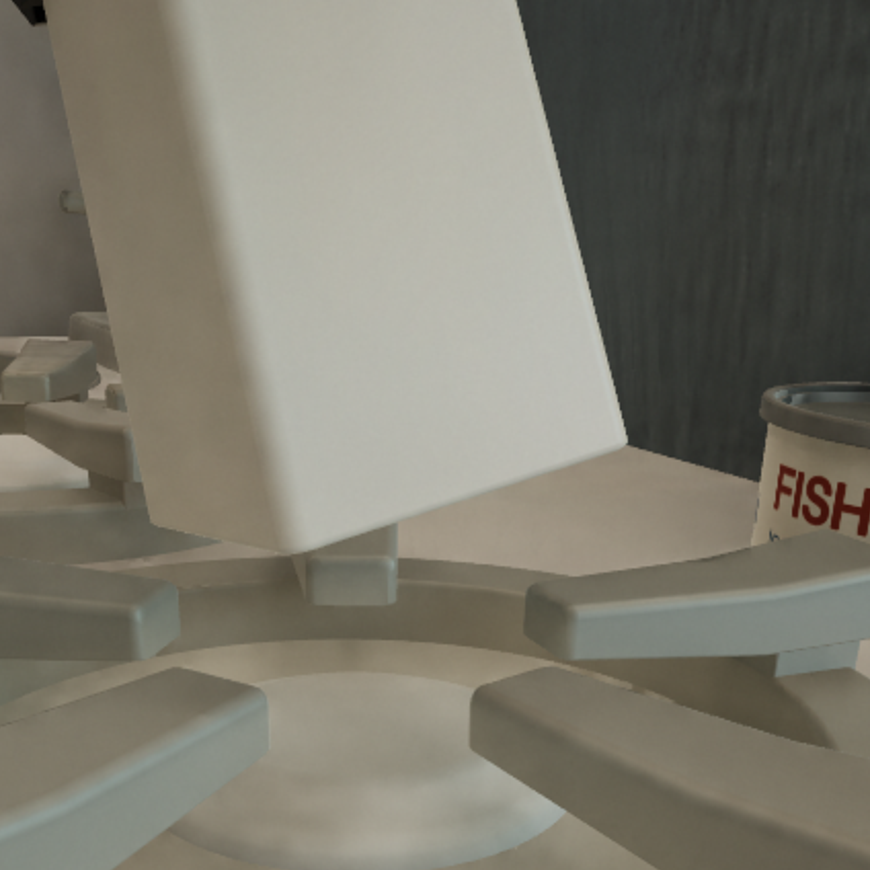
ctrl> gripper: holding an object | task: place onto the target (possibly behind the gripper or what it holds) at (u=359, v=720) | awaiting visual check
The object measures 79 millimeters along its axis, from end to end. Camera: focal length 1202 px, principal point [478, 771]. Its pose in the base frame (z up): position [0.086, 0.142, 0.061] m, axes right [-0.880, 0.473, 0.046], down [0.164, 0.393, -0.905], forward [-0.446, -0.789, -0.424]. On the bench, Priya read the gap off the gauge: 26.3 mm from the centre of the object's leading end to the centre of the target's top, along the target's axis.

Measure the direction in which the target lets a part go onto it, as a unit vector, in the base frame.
[0.00, 0.00, -1.00]
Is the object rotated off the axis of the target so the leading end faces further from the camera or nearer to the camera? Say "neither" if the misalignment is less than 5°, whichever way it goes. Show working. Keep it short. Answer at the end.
If it were straight, the object would be seen about 78° from end-on
It's seen about 81° from end-on
Its back end leans 81 - 78 = 3° further from the camera, so its leading end points nearer to the camera
=> neither
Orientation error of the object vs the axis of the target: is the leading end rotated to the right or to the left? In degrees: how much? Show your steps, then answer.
Leading end at [378, 488]
30 mm back along its center line: [301, 151]
If it were straight, that would be at [381, 143]
The difference has a component of 81.3 px to the left
At about 11.47 px/mm, that's 81.3 / 11.47 = 7.1 mm
Its back end leans asin(7.1 / 30) = 14° that way, so its leading end points to the right
=> Right, 14°
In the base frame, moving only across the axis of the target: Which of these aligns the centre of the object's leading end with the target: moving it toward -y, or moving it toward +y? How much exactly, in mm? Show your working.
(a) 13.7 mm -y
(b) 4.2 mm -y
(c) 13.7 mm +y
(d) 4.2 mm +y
Move to the right ≈ -1.7 mm, along [-0.92, 0.40, 0.00]
Move further from the camera ≈ 3.8 mm, along [-0.40, -0.92, 0.00]
y: -1.7 × 0.4 + 3.8 × -0.92 = -4.2 mm
=> b
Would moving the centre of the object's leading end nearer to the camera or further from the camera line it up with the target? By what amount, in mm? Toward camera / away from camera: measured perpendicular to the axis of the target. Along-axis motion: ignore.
Further, 3.8 mm
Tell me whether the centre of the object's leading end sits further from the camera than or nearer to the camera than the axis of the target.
Nearer
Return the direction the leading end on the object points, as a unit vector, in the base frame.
[-0.20, 0.14, -0.97]
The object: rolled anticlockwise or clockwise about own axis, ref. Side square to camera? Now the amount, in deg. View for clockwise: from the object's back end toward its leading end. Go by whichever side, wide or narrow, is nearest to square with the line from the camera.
Anticlockwise, 26°
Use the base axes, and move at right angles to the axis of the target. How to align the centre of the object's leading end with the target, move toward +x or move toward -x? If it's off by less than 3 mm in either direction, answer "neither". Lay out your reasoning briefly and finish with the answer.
Move to the right ≈ -1.7 mm, along [-0.92, 0.40, 0.00]
Move further from the camera ≈ 3.8 mm, along [-0.40, -0.92, 0.00]
x: -1.7 × -0.92 + 3.8 × -0.4 = 0.0 mm
=> neither
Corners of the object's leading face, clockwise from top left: [147, 526], [438, 440], [637, 445], [289, 559]
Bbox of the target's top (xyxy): [198, 665, 516, 789]
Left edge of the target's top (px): [198, 718]
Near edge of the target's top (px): [357, 789]
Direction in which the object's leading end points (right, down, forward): [0.19, 0.90, 0.39]
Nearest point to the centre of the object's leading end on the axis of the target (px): [360, 479]
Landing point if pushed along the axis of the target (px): [375, 734]
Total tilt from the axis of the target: 14°
